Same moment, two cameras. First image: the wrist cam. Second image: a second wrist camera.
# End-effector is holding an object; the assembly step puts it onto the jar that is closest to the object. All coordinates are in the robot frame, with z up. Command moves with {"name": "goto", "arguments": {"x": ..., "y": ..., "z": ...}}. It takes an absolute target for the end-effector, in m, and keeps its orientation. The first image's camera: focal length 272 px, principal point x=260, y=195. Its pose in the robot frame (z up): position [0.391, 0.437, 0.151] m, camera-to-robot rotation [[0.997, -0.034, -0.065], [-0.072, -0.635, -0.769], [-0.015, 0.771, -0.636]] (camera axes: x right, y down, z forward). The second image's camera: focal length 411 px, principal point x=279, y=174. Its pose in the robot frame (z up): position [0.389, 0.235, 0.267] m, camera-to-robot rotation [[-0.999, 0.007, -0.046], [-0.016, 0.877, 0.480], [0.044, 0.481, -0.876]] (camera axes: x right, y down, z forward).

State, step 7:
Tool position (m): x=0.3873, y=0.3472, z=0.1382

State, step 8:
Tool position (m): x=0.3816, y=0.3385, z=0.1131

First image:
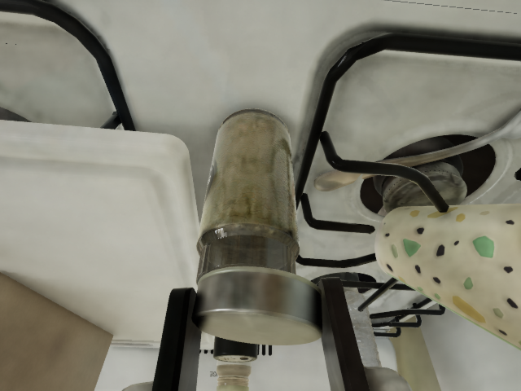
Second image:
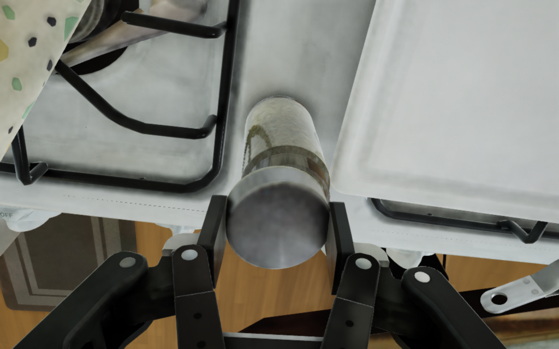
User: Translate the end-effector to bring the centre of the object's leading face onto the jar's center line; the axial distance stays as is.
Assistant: {"name": "goto", "arguments": {"x": 0.3763, "y": 0.3361, "z": 0.1131}}
